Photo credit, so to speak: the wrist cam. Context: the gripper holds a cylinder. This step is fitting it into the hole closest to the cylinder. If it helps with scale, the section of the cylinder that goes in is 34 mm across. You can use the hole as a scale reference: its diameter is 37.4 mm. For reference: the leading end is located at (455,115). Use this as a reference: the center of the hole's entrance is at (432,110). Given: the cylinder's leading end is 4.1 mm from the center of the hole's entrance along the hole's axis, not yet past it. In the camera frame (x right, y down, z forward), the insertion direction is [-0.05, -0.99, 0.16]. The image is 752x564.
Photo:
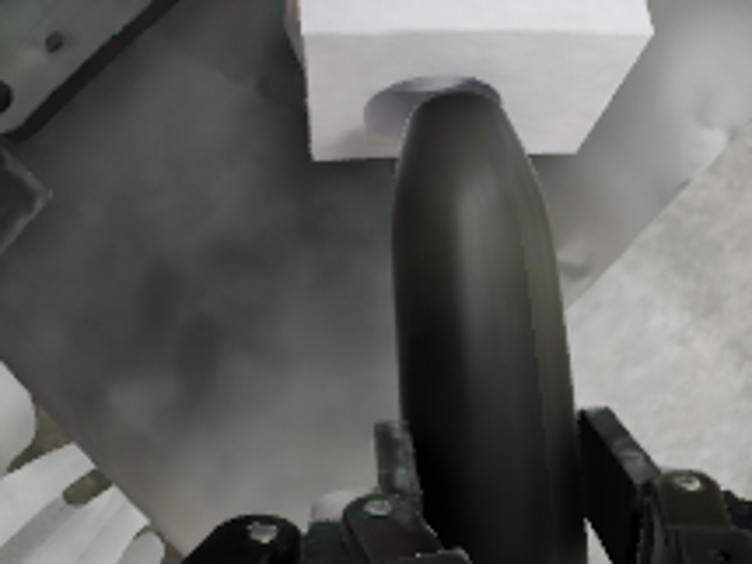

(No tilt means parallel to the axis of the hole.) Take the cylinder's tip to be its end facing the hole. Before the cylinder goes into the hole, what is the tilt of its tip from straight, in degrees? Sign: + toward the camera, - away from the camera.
-6°
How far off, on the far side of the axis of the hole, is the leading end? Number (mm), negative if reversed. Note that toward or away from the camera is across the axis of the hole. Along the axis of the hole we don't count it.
-4
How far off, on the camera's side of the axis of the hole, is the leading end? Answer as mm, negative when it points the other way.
4
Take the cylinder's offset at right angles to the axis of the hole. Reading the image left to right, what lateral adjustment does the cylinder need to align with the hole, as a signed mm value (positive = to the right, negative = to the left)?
-6 mm
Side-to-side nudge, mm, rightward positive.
-6 mm
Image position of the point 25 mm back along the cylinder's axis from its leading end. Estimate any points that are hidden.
(466,202)
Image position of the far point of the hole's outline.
(437,140)
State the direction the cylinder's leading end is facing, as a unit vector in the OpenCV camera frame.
[-0.03, -0.97, 0.26]
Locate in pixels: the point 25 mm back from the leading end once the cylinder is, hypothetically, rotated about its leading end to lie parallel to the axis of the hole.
(467,207)
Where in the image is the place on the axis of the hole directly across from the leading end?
(434,124)
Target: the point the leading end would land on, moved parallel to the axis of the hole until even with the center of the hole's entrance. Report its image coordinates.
(454,101)
